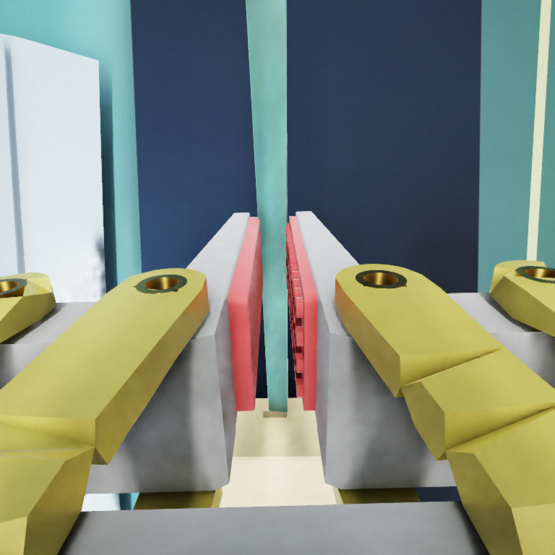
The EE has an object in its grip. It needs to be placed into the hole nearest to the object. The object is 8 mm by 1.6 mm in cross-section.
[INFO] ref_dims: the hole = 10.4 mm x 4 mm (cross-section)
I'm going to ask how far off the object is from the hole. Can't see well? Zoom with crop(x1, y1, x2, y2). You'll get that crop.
crop(230, 340, 330, 440)
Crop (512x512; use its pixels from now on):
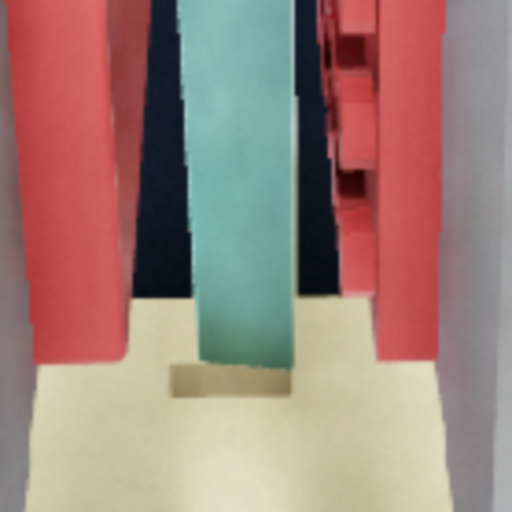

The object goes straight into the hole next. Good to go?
Not yet. Swing the object's rear end 15° away from the camera, pivoting on its leading end. Roll it 6° counterclockwise, as seen from its rear end. Move the object 0.2 cm left. Then push it straight in.

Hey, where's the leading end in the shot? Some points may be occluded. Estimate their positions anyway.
[247, 359]

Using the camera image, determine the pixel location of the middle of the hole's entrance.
[229, 379]

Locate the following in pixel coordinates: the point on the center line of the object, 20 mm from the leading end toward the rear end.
[242, 205]

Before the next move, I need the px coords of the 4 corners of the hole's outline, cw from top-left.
[168, 363], [291, 362], [292, 396], [166, 397]

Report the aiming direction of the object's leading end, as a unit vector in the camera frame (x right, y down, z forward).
[0.02, 0.80, 0.60]

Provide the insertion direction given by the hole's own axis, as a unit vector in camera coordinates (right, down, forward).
[0.03, 0.93, 0.37]

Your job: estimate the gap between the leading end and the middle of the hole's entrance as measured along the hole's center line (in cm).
0.3

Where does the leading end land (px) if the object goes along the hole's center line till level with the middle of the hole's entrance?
[248, 385]

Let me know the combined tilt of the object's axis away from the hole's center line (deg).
15

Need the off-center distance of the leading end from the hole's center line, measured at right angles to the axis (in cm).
0.2
